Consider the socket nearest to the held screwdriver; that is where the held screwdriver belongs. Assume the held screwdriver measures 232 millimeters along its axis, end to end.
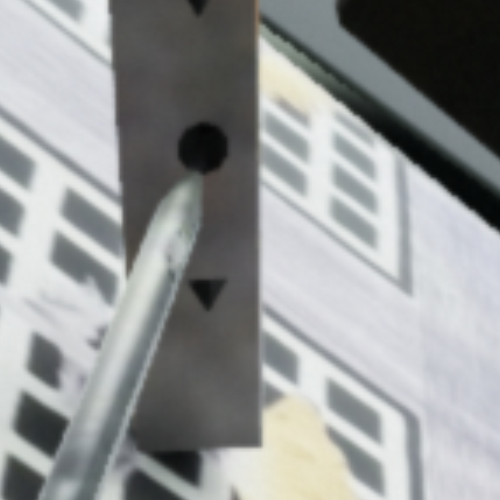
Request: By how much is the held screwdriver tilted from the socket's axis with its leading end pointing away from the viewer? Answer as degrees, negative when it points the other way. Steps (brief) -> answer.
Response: Leading end at (193, 178)
50 mm back along its center line: (132, 320)
If it were straight, that would be at (176, 336)
The difference has a component of 11.1 px toward the viewer
At about 7.64 px/mm, that's 11.1 / 7.64 = 1.5 mm
Its tail end leans asin(1.5 / 50) = 2° that way, so its leading end points away from the viewer
Final answer: +2
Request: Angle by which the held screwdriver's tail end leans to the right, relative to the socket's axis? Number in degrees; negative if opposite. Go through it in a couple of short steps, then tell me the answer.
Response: Leading end at (193, 178)
50 mm back along its center line: (132, 320)
If it were straight, that would be at (176, 336)
The difference has a component of 46.0 px to the left
At about 8.03 px/mm, that's 46.0 / 8.03 = 5.7 mm
Its tail end leans asin(5.7 / 50) = 7° that way, so its leading end points to the right
Final answer: -7
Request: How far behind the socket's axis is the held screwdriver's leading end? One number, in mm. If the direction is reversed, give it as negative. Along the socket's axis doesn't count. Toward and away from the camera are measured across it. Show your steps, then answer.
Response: Leading end at (193, 178), socket at (202, 148)
Gap along the axis ≈ 4.3 mm
Pushed straight in, it lands at (194, 167)
Its miss has a component of 19.1 px away from the viewer
Scale that way ≈ 7.02 px/mm
Offset = 19.1 / 7.02 = 2.7 mm
Final answer: +2.7
